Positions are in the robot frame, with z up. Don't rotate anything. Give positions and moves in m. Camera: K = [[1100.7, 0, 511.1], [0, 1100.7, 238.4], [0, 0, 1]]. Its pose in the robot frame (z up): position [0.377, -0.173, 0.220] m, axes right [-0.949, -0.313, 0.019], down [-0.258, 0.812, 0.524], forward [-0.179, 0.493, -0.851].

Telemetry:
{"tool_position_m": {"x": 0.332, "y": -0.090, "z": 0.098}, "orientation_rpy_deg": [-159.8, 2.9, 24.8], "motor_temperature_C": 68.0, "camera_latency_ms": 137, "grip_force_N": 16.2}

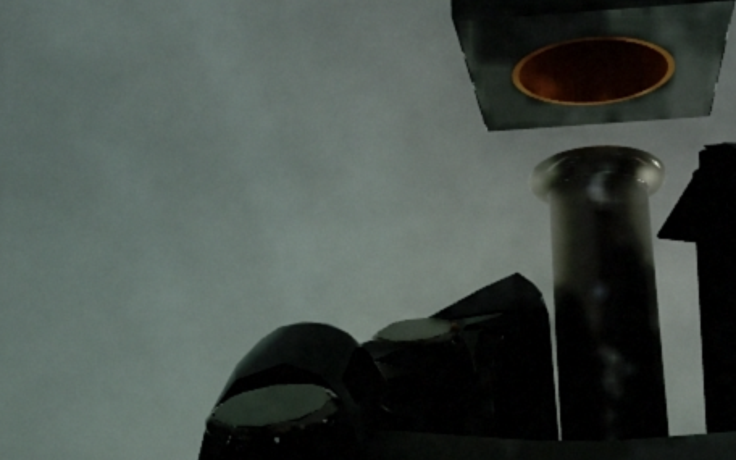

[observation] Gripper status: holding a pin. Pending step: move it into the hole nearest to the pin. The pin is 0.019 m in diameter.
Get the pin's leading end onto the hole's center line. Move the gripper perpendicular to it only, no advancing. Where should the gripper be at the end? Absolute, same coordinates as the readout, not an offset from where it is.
{"x": 0.331, "y": -0.089, "z": 0.097}
